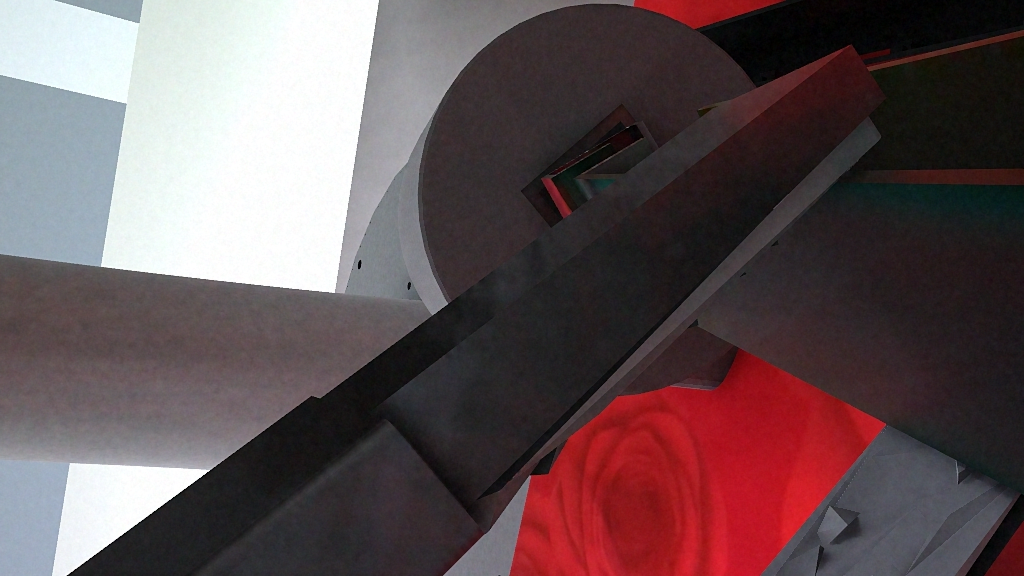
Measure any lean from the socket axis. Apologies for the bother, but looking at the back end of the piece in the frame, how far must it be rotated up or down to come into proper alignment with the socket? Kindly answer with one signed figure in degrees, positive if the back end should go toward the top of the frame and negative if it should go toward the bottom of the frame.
+5°

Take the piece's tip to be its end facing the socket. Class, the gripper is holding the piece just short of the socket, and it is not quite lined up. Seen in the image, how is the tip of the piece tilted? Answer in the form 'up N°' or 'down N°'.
up 5°

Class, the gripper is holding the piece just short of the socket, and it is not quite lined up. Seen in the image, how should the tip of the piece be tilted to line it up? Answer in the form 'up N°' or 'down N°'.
down 5°

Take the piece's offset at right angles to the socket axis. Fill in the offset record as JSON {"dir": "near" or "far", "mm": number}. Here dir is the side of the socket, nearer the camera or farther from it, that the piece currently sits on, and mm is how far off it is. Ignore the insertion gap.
{"dir": "near", "mm": 1.6}

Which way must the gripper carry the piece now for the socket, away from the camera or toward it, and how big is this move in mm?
Away from the camera, 1.6 mm.

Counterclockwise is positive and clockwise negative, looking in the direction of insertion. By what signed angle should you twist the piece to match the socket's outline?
+10°

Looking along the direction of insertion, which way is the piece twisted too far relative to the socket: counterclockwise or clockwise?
clockwise

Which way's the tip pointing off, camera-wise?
Away from the camera.
